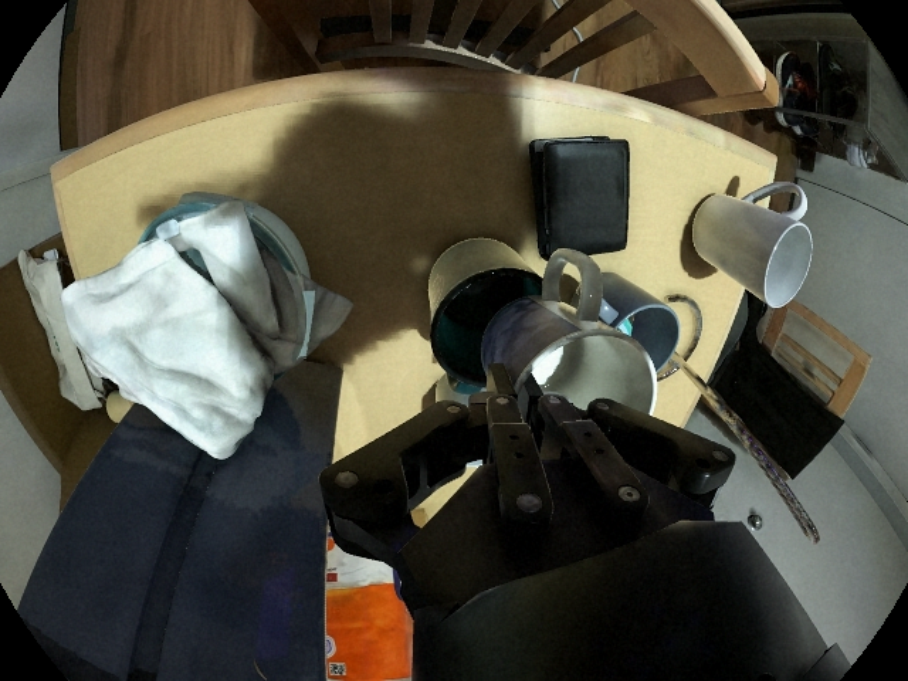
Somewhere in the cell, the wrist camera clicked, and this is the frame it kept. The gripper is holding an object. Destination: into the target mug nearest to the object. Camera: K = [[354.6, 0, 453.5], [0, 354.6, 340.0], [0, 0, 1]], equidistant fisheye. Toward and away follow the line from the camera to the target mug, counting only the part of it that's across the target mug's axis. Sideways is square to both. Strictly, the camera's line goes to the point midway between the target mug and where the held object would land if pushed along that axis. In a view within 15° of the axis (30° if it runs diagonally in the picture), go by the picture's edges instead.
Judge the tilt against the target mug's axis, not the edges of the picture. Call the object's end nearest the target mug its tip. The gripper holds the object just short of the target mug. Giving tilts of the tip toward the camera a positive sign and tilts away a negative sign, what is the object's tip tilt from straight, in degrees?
-15°
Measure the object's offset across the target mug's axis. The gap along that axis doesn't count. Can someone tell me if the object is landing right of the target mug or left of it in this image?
It's landing right of it.
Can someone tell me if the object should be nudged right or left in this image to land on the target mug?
It should be nudged left.
